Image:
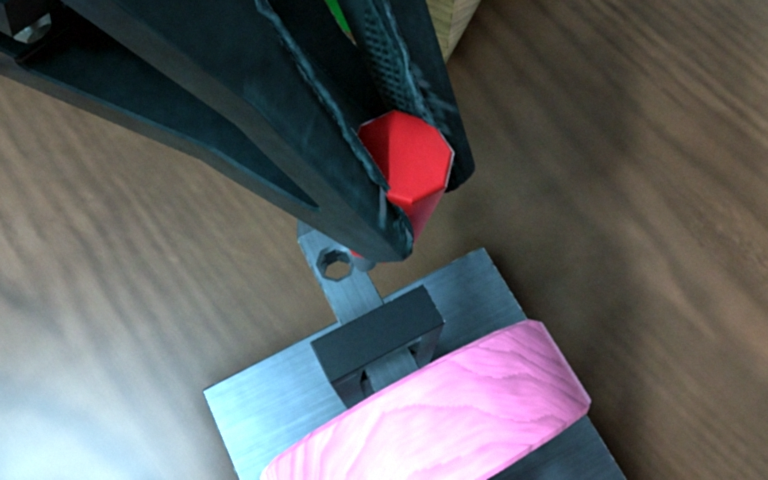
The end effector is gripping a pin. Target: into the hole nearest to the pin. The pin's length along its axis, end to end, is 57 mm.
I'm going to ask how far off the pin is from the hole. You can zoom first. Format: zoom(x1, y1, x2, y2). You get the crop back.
zoom(290, 200, 440, 350)
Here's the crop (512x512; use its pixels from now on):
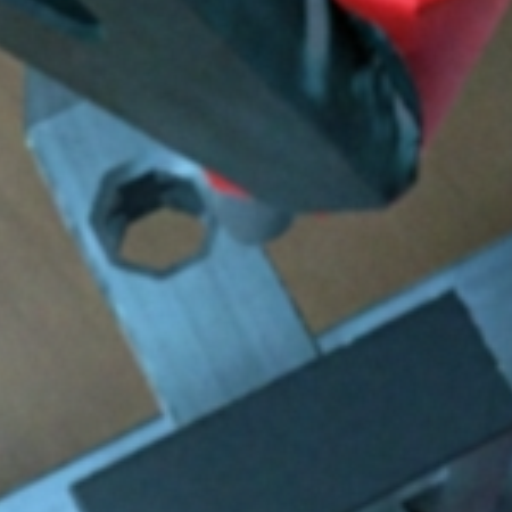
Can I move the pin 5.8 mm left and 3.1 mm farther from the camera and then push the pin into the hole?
Not yet. Tilt the pin's upper end 8.4 degrees left, pivoting on its leading end. Then make that move, and guide it straight in.
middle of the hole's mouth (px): (157,214)
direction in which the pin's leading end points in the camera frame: [-0.14, 0.34, 0.93]
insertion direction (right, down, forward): [0.01, 0.34, 0.94]
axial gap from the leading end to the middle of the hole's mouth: 2.3 mm
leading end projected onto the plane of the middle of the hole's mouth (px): (247,240)
